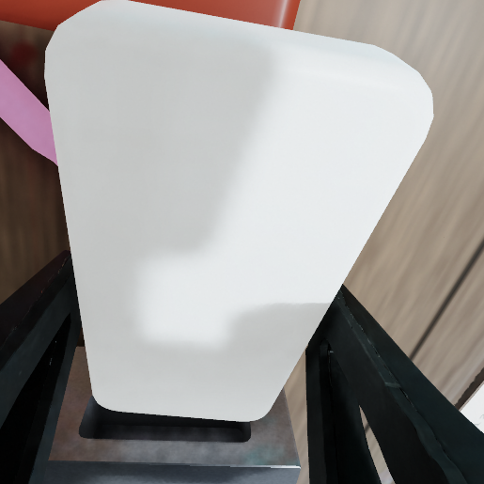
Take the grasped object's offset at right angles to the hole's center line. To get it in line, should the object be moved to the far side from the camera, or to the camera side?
To the camera side, 2.4 mm.
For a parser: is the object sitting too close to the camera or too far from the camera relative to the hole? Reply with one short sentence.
It is too far from the camera.
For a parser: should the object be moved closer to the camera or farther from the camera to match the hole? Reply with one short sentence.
It should be moved closer to the camera.
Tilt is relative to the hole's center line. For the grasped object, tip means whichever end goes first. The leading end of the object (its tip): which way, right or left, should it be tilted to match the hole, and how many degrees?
Right, 4.4°
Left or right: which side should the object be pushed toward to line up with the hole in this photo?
left
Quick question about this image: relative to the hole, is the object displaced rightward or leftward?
It's displaced rightward.
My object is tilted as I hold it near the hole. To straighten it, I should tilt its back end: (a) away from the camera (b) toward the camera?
a
